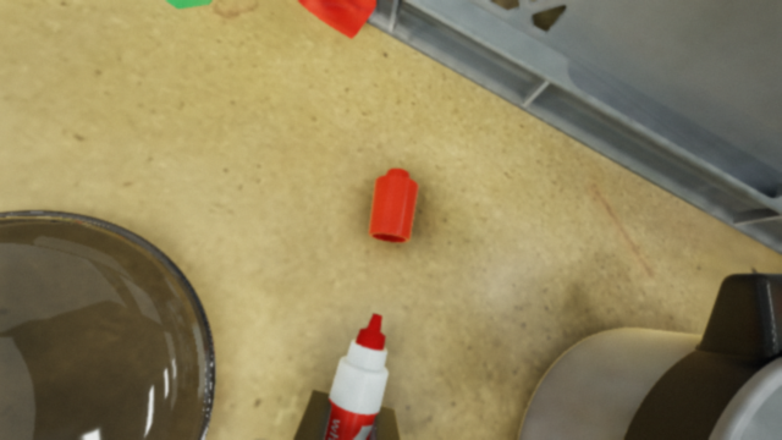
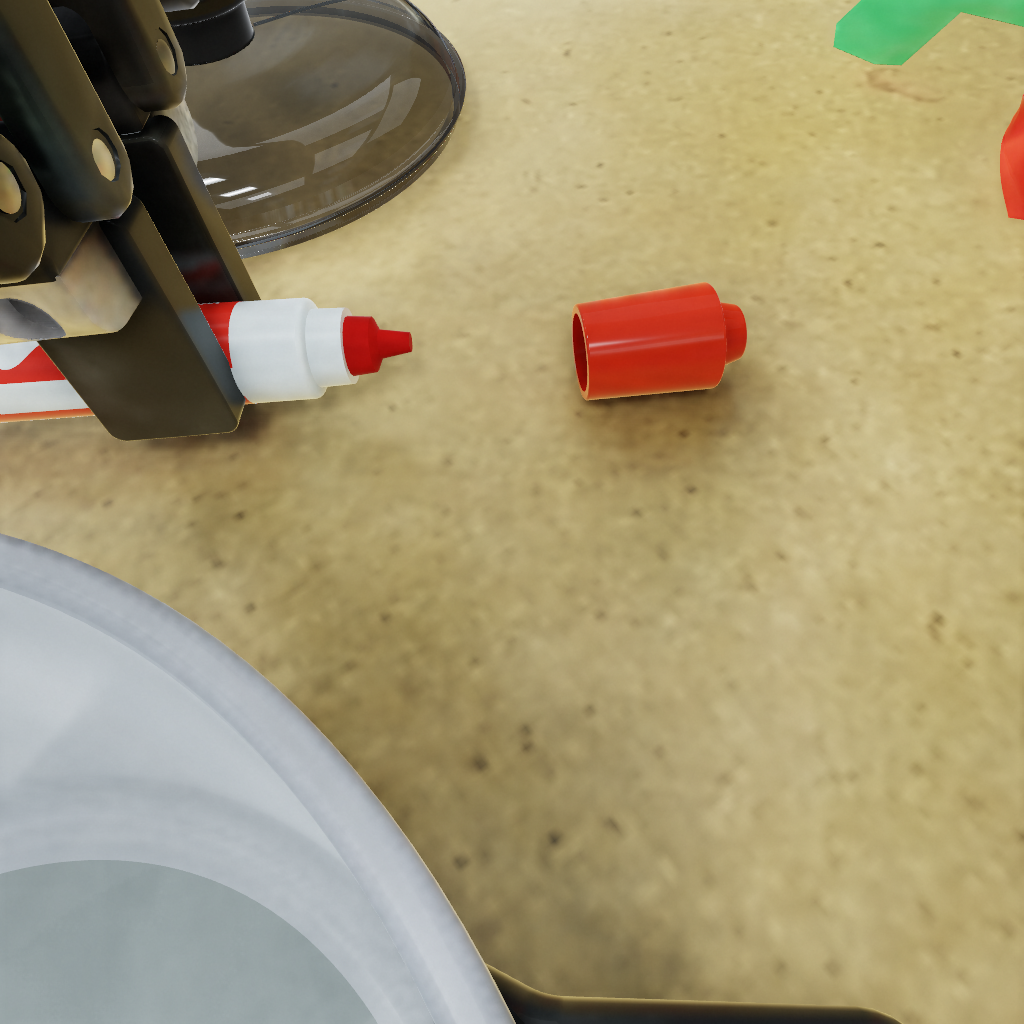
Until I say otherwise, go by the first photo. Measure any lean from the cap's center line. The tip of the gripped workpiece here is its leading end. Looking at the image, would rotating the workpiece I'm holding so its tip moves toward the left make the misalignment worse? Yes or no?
No
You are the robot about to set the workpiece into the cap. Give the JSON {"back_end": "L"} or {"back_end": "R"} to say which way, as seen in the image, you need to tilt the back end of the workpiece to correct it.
{"back_end": "R"}
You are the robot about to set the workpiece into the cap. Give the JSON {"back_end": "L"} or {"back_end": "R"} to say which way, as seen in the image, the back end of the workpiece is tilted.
{"back_end": "L"}
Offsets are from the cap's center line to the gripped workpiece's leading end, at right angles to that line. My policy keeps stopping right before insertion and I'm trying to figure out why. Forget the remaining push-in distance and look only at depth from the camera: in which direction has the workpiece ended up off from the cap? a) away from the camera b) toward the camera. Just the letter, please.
b
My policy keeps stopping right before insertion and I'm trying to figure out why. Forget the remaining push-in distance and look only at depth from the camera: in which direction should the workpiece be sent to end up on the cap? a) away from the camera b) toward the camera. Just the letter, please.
a
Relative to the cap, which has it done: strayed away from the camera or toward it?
toward
